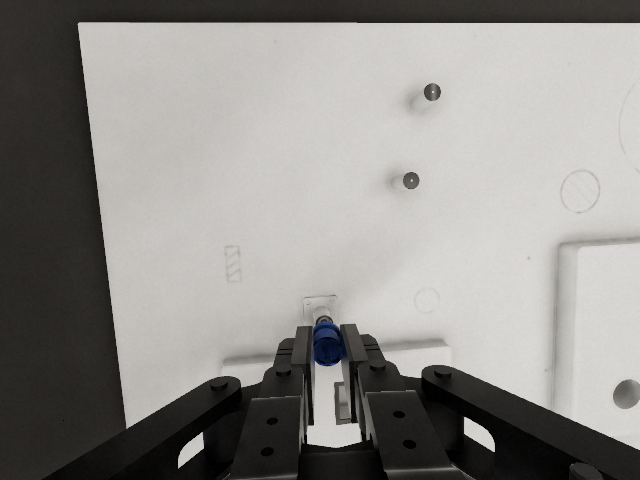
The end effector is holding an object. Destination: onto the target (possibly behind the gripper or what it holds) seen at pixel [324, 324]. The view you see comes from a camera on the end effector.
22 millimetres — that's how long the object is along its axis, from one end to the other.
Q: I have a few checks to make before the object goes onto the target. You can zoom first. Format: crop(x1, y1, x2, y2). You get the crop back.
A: crop(280, 290, 380, 390)
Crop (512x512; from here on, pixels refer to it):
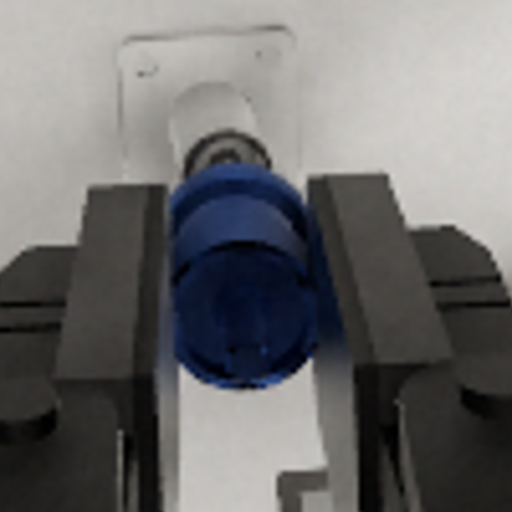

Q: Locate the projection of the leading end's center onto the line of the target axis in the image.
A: [230, 182]

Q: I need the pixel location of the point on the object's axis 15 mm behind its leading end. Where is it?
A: [241, 318]

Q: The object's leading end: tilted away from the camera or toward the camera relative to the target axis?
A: toward

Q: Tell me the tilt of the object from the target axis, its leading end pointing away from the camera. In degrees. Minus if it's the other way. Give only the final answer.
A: -2

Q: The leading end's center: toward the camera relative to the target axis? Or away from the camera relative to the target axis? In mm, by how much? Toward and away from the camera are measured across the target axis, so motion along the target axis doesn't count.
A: 5 mm away

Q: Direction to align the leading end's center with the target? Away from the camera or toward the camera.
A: toward

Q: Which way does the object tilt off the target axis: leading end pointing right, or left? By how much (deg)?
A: 5 degrees right

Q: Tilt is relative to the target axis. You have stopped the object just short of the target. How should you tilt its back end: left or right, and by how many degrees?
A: Right, 5°

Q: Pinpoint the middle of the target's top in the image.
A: [228, 176]

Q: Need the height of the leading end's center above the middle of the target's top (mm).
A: 2

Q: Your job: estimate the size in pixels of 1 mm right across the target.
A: 11.0

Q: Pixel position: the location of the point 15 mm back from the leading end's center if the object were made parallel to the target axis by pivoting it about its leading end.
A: [256, 307]

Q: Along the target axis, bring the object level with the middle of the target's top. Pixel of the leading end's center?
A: [232, 228]

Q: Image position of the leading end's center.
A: [234, 235]

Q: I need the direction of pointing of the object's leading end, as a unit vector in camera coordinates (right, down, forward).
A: [-0.02, -0.17, 0.98]

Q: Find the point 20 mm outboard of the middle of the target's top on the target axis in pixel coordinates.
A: [256, 265]

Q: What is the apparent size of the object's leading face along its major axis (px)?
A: 160

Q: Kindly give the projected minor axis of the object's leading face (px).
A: 149
